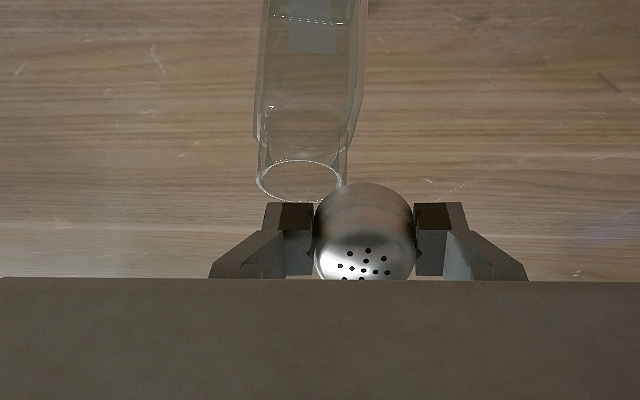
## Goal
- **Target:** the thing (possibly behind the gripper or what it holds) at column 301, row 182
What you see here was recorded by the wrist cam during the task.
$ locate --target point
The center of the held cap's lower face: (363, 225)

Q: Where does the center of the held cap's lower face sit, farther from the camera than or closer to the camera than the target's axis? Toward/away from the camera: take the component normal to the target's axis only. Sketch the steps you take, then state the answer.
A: Leading end at (363, 225), target at (301, 182)
Gap along the axis ≈ 13.0 mm
Pushed straight on, it lands at (363, 190)
Its miss has a component of 6.1 px farther from the camera
Scale that way ≈ 1.53 px/mm
Offset = 6.1 / 1.53 = 4.0 mm
So: Farther
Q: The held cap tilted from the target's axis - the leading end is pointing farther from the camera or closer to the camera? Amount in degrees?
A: 27 degrees farther
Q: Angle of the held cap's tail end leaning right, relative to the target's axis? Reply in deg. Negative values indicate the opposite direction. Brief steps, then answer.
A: Leading end at (363, 225)
20 mm back along its center line: (363, 265)
If it were straight, that would be at (363, 283)
The difference has a component of 1.4 px left
At about 3.31 px/mm, that's 1.4 / 3.31 = 0.4 mm
Its tail end leans asin(0.4 / 20) = 1° that way, so its leading end points right
So: -1
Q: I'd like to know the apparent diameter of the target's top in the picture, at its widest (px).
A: 91
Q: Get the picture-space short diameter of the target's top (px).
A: 47
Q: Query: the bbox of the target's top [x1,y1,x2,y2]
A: [255, 157, 346, 204]
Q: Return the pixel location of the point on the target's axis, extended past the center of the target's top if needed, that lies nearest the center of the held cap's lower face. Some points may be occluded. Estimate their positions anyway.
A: (298, 217)
